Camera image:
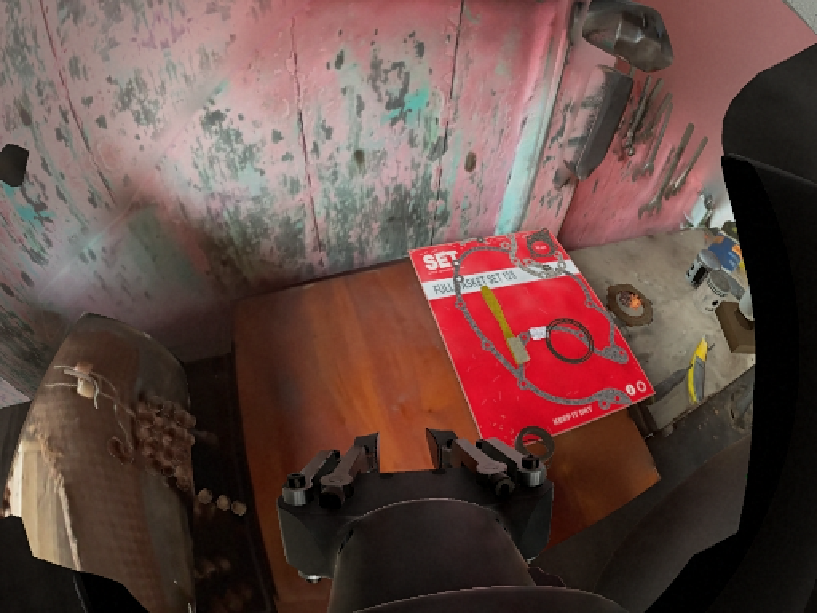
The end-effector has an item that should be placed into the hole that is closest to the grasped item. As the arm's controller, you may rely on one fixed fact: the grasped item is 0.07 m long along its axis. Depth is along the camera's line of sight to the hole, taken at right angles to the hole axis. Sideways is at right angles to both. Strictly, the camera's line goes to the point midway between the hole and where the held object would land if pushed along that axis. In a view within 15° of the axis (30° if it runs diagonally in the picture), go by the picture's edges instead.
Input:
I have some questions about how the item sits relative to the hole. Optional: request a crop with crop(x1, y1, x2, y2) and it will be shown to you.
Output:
crop(640, 270, 800, 430)
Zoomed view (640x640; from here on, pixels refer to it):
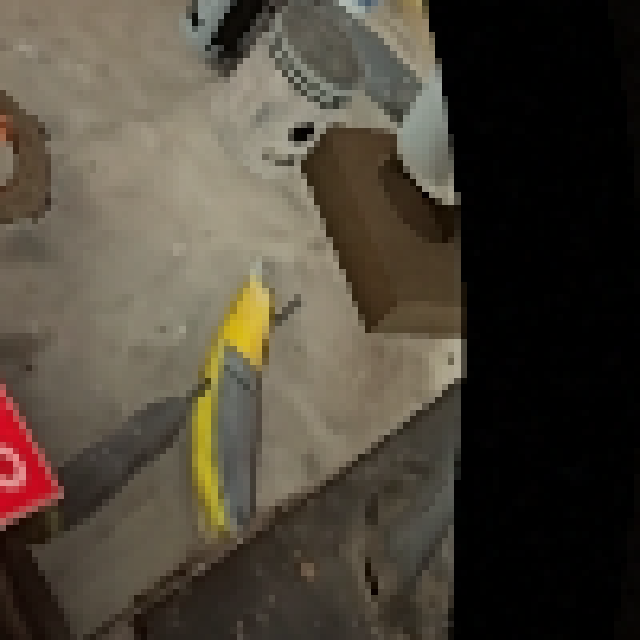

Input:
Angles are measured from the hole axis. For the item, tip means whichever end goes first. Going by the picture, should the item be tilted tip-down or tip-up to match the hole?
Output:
tip-up

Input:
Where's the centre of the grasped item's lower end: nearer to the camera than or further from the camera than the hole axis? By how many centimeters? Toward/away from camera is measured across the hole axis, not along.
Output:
Unclear from this view: somewhere between 2.10 cm nearer and 0.70 cm further. A closer look or another angle would help.
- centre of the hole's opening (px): [417, 196]
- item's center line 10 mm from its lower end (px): [448, 150]
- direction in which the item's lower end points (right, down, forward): [0.09, 0.70, 0.71]

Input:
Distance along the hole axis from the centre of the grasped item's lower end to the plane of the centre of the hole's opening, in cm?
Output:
Unclear from this far: about 0.00 to 5.00 cm. A closer look would help.
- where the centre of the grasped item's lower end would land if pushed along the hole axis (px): [411, 195]
